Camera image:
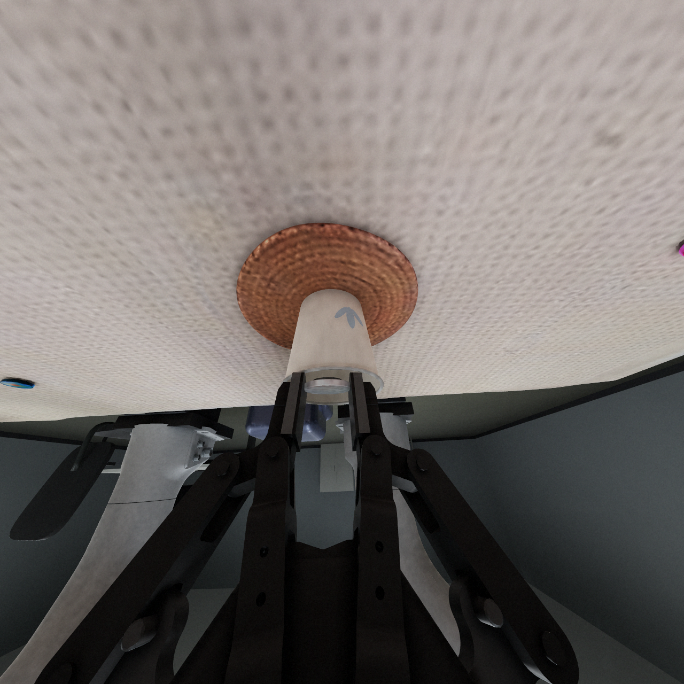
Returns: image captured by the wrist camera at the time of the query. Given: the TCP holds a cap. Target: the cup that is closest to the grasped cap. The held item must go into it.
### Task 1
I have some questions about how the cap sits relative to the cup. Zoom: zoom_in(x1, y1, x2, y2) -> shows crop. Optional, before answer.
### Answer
zoom_in(220, 200, 520, 500)
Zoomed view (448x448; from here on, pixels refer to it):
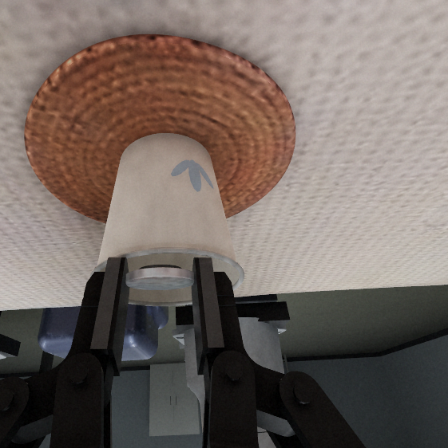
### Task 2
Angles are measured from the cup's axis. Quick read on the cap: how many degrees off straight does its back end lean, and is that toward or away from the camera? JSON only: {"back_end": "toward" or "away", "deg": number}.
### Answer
{"back_end": "away", "deg": 9}
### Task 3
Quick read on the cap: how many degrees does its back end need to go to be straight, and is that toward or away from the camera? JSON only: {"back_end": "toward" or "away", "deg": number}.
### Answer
{"back_end": "toward", "deg": 9}
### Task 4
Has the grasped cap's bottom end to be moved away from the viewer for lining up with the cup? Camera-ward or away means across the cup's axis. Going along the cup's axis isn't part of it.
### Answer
Yes
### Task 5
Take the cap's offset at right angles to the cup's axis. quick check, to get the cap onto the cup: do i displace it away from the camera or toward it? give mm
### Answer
away from the camera, 25 mm
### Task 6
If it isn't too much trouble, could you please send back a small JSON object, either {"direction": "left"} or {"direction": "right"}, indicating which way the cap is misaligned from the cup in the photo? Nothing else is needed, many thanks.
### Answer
{"direction": "left"}
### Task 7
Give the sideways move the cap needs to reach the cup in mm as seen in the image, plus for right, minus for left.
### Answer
+3 mm
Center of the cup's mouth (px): [168, 284]
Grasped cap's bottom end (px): [160, 269]
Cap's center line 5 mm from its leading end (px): [160, 281]
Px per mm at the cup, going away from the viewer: 0.7
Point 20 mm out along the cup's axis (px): [169, 328]
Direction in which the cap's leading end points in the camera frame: [-0.03, -0.92, 0.40]
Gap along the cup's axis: 0.2 cm
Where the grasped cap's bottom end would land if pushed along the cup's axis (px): [160, 264]
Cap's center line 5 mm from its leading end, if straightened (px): [160, 281]
